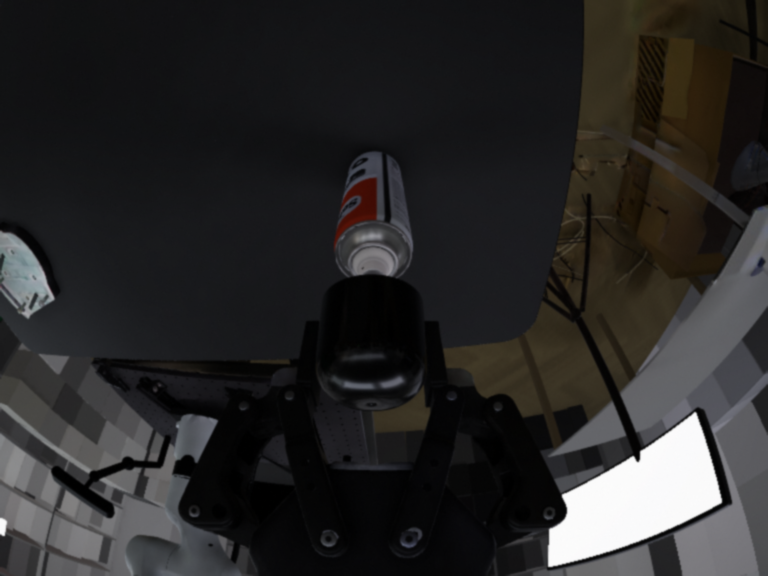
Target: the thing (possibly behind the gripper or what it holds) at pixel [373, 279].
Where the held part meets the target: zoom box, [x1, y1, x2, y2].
[230, 190, 450, 410]
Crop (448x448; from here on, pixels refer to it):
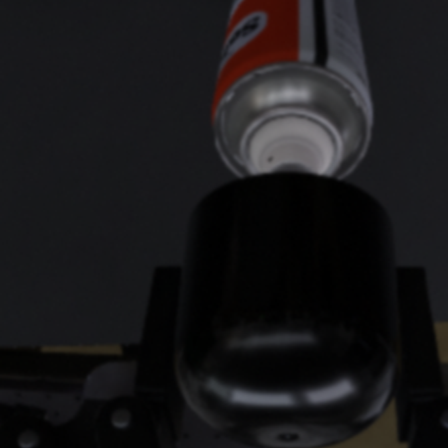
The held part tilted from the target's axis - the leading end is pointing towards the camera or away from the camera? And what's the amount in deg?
Towards, 11°
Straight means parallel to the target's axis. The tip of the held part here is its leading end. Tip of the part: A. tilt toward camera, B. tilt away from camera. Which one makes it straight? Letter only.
B
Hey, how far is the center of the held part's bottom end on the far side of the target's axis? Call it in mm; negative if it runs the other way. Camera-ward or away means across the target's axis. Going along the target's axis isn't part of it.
-4
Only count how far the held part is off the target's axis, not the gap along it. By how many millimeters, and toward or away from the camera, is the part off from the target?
4 mm toward the camera.
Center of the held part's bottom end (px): [289, 238]
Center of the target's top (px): [291, 182]
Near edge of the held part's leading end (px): [290, 170]
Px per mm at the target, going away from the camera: 2.7
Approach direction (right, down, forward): [-0.02, -0.65, 0.76]
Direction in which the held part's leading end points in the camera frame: [-0.01, -0.78, 0.62]
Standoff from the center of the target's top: 27 mm
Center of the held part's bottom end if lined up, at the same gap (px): [290, 249]
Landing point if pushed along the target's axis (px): [290, 172]
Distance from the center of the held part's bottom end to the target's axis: 4 mm
